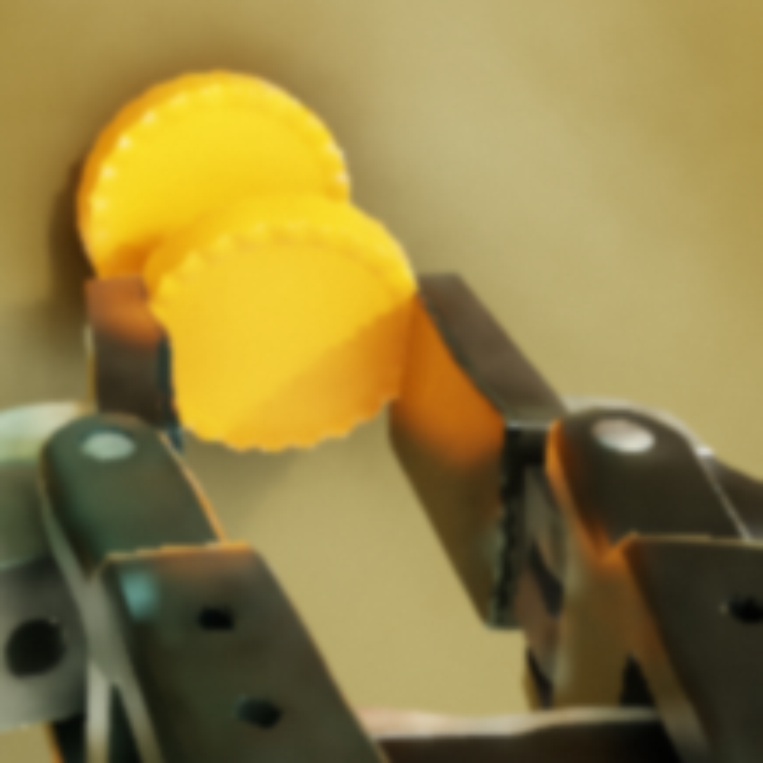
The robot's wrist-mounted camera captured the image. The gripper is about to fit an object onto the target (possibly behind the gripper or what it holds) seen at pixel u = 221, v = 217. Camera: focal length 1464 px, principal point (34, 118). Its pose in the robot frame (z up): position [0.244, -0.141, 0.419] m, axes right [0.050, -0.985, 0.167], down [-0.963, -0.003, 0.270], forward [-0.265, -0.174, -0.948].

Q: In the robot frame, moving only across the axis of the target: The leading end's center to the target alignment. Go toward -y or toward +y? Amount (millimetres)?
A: +y, 4 mm

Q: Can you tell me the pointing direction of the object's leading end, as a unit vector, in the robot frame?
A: [0.27, -0.14, -0.95]

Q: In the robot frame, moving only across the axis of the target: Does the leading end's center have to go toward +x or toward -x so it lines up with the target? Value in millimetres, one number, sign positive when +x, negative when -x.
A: 8

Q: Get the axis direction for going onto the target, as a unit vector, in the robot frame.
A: [0.00, 0.00, -1.00]

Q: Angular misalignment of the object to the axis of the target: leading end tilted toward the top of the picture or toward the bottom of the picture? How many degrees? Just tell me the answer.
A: Up, 15 degrees

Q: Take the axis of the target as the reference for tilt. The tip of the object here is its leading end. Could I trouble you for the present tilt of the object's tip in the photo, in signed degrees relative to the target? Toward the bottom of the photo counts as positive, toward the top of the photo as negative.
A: -15°

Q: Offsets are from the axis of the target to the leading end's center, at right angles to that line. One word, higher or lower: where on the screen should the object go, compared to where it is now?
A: higher

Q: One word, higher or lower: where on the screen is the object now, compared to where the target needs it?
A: lower

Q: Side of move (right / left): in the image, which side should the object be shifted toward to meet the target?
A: Left

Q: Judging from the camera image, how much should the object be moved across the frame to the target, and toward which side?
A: 4 mm toward the left

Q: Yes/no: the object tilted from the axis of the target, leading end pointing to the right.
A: Yes

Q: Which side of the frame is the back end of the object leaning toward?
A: Left

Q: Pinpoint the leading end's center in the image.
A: (271, 306)

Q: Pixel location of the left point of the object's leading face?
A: (131, 303)

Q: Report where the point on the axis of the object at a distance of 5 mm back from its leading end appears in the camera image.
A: (277, 335)

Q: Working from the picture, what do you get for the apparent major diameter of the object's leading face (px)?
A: 283 px

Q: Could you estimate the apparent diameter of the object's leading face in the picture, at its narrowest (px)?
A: 220 px

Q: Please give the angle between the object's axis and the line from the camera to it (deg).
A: 39 degrees

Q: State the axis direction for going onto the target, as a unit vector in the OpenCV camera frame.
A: [-0.17, -0.27, 0.95]

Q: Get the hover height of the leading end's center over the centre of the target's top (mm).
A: 9 mm

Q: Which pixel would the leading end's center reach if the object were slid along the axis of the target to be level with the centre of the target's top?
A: (248, 278)

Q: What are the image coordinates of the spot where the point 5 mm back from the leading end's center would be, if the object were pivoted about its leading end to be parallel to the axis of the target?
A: (285, 324)

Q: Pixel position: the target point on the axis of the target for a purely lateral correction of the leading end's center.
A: (243, 242)
